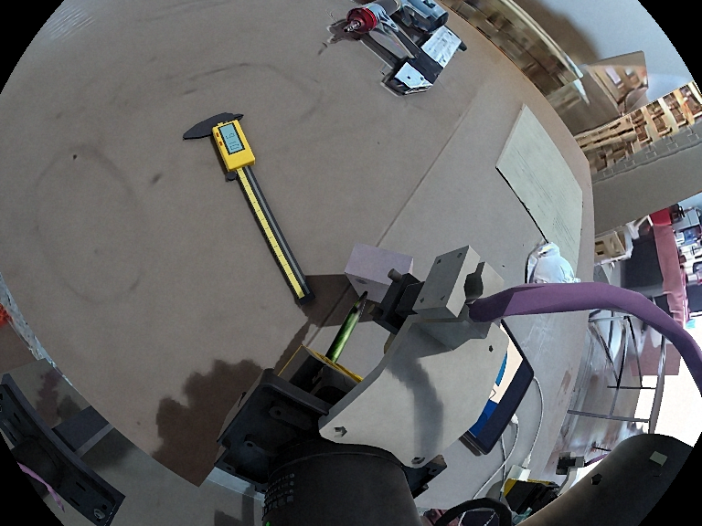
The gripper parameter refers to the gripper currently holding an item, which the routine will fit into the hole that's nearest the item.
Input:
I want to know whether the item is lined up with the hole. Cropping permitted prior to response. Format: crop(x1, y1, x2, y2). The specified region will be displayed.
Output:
crop(320, 260, 420, 360)
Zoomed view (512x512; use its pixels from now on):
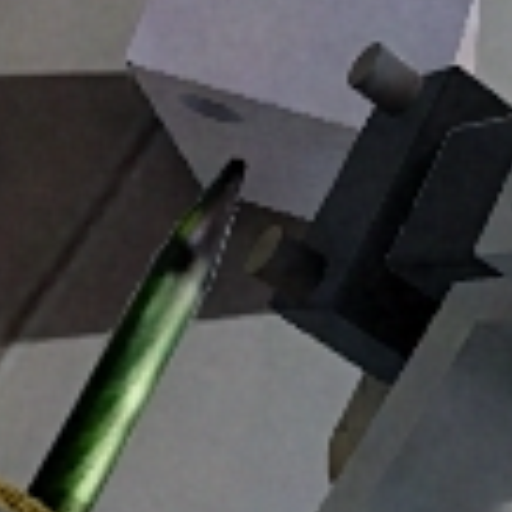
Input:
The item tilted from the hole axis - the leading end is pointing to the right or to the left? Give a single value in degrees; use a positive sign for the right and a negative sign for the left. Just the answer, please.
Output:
7
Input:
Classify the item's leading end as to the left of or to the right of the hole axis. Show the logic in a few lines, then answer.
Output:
Leading end at (241, 157), hole at (210, 109)
Gap along the axis ≈ 6.4 mm
Pushed straight in, it lands at (255, 120)
Its miss has a component of 46.1 px to the right
Scale that way ≈ 6.32 px/mm
Offset = 46.1 / 6.32 = 7.3 mm
Answer: right
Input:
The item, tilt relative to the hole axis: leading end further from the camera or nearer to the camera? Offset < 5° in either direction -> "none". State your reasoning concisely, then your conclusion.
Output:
If it were straight, the item would be seen about 77° from end-on
It's seen about 68° from end-on
Its back end leans 77 - 68 = 9° nearer to the camera, so its leading end points further from the camera
Answer: further
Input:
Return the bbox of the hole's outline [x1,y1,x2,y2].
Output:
[178, 94, 241, 123]
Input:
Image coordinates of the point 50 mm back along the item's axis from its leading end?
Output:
(92, 439)
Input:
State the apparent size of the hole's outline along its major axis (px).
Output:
67 px
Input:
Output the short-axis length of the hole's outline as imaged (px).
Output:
17 px
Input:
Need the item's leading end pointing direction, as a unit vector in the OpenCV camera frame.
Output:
[0.45, -0.78, 0.44]
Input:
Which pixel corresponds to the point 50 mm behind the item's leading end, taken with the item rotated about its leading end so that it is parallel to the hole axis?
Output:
(129, 460)
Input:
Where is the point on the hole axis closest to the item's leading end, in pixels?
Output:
(196, 145)
